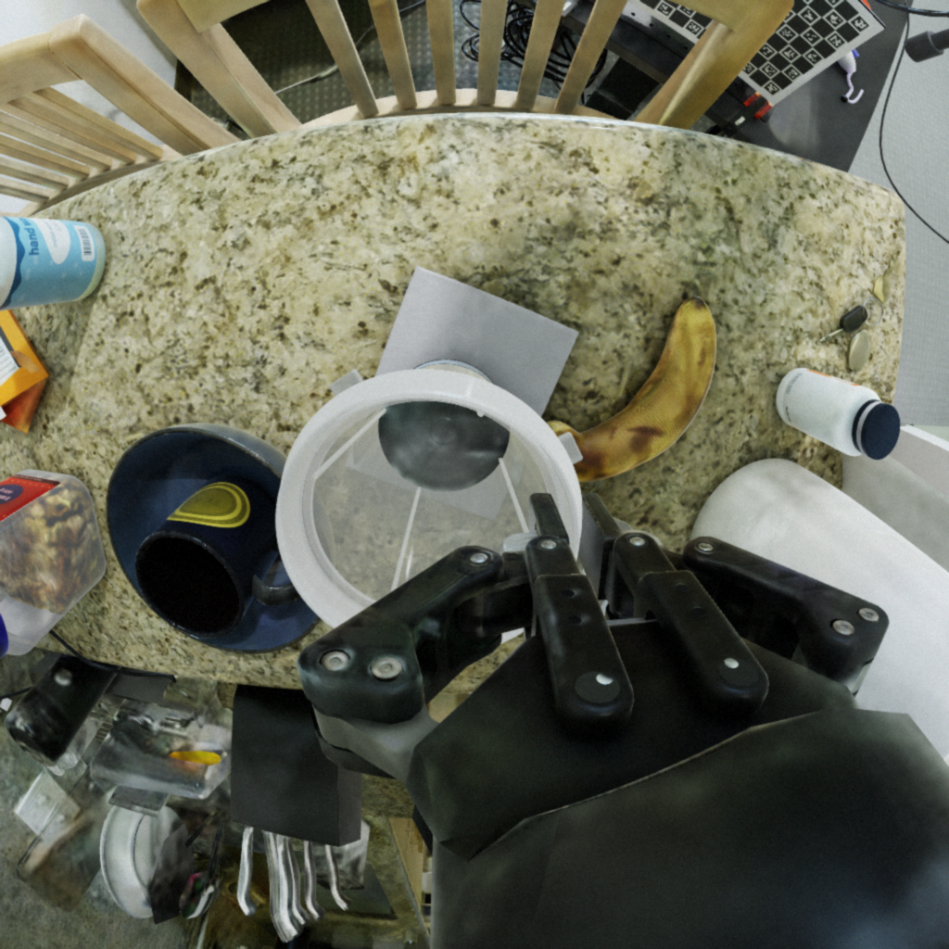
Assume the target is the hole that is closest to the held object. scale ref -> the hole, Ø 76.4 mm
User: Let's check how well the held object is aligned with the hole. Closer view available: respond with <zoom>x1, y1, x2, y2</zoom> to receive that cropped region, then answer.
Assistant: <zoom>310, 240, 660, 590</zoom>
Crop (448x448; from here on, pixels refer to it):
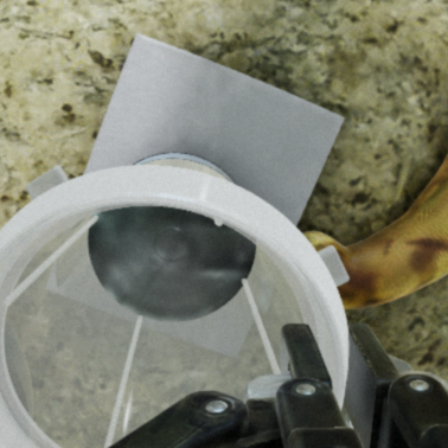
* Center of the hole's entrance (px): (174, 226)
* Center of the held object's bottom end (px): (174, 225)
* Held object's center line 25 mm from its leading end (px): (172, 239)
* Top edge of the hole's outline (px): (173, 152)

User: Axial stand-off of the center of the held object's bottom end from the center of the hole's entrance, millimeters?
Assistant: Hard to tell when looking along the axis: roughly 0 to 26 mm. A side view would help.
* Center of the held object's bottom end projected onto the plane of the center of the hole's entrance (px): (175, 217)

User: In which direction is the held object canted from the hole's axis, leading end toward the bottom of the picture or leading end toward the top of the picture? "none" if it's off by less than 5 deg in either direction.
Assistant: none

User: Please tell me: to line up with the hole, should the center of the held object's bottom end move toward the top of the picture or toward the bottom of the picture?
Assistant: Down

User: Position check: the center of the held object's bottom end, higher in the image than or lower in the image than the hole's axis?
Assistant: Higher

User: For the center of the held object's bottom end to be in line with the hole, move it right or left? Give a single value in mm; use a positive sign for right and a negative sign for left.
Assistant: -1
